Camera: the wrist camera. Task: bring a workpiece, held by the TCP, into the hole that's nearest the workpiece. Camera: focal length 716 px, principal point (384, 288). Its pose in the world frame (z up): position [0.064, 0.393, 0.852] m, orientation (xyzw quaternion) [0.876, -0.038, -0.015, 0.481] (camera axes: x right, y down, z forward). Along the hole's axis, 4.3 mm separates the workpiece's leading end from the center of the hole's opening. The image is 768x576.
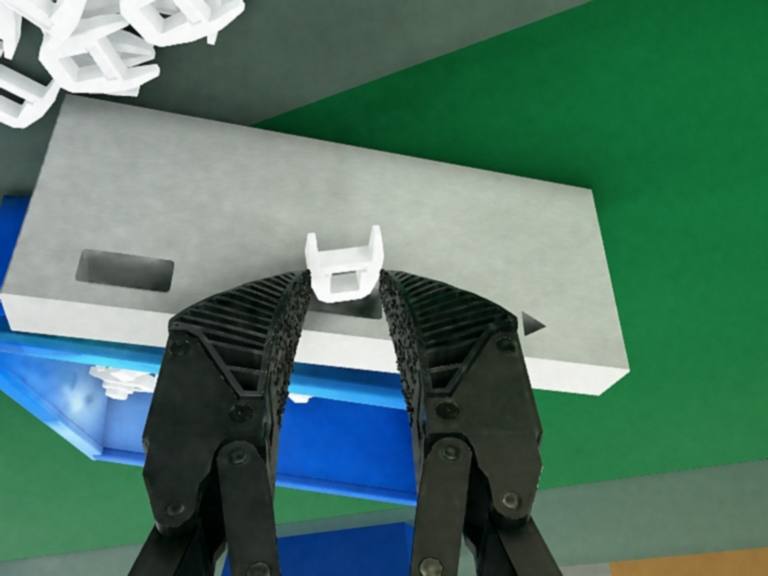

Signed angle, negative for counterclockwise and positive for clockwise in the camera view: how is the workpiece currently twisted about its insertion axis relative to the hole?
-11°
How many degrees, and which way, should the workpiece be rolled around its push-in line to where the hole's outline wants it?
11° clockwise.
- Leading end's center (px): (343, 292)
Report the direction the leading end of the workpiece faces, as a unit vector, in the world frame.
[-0.15, -0.99, 0.01]
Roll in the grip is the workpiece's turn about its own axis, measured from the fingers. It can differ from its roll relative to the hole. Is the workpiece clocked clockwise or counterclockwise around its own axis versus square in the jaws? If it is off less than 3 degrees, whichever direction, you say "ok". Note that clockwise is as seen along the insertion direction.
Counterclockwise
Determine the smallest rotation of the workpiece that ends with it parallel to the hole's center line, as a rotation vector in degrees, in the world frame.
[1, 0, -11]
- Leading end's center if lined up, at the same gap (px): (344, 292)
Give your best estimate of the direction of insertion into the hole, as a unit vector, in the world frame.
[-0.34, -0.94, 0.00]
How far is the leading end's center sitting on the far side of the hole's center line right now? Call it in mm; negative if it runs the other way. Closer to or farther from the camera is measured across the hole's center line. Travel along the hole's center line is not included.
-0.4
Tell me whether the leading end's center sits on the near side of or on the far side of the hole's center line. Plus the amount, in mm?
Near side, 0.4 mm
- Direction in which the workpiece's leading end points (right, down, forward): [-0.07, 0.54, 0.84]
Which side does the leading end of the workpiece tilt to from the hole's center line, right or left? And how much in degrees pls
Right, 11 degrees
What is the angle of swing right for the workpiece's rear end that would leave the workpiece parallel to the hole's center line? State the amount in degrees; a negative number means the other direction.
11
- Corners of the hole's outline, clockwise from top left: (300, 278), (382, 289), (382, 320), (298, 309)
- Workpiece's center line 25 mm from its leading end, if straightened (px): (361, 249)
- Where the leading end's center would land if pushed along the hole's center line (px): (340, 299)
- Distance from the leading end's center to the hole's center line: 0.5 mm
